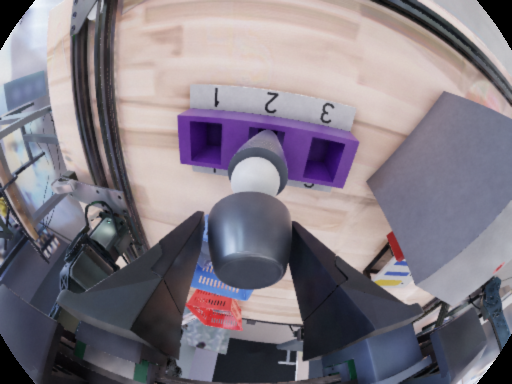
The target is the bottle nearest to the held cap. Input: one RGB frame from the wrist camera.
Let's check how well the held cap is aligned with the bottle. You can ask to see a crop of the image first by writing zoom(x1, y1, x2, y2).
zoom(180, 160, 330, 310)
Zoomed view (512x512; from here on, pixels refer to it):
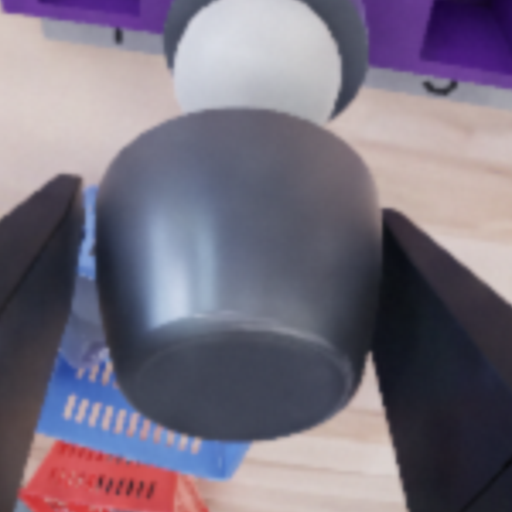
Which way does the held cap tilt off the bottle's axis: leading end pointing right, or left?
Left
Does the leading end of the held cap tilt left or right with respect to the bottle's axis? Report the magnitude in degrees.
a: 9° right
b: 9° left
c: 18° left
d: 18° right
b
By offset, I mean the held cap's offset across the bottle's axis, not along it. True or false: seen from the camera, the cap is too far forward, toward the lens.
False
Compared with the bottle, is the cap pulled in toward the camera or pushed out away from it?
Pushed out
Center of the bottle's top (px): [245, 121]
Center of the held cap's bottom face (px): [237, 222]
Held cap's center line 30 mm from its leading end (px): [240, 385]
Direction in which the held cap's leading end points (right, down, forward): [-0.03, -0.58, 0.81]
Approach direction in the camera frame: [0.12, -0.57, 0.81]
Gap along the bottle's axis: 23.2 mm
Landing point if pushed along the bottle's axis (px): [256, 134]
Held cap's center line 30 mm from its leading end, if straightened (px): [204, 382]
